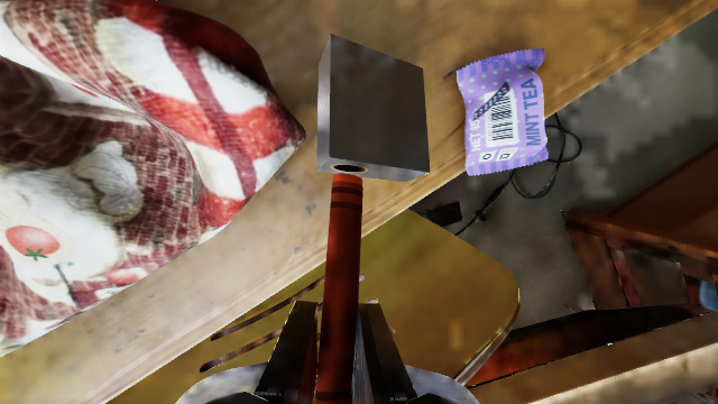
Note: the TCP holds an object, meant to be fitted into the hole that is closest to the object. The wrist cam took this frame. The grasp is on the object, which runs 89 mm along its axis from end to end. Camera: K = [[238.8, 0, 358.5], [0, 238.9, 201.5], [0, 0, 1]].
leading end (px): (348, 177)
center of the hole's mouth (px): (349, 168)
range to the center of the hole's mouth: 9.1 cm
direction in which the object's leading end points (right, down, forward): [0.04, -0.96, 0.27]
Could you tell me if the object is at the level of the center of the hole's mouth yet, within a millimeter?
no
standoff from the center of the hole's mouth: 4 mm
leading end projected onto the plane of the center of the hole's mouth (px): (348, 165)
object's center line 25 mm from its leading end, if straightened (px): (348, 247)
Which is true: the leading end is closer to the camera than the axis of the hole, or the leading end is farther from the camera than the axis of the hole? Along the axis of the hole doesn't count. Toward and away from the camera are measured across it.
closer
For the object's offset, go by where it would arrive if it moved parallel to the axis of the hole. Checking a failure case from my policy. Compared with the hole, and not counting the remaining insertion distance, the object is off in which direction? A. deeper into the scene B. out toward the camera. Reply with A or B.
B
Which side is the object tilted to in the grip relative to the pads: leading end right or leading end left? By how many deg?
0°
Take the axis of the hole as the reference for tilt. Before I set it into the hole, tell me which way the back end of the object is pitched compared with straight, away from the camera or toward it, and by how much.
Toward the camera by 5°
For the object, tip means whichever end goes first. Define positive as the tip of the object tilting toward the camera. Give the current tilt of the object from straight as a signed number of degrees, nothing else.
-5
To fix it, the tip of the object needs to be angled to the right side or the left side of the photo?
It needs to be angled to the left side.
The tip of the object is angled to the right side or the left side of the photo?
It is angled to the right side.
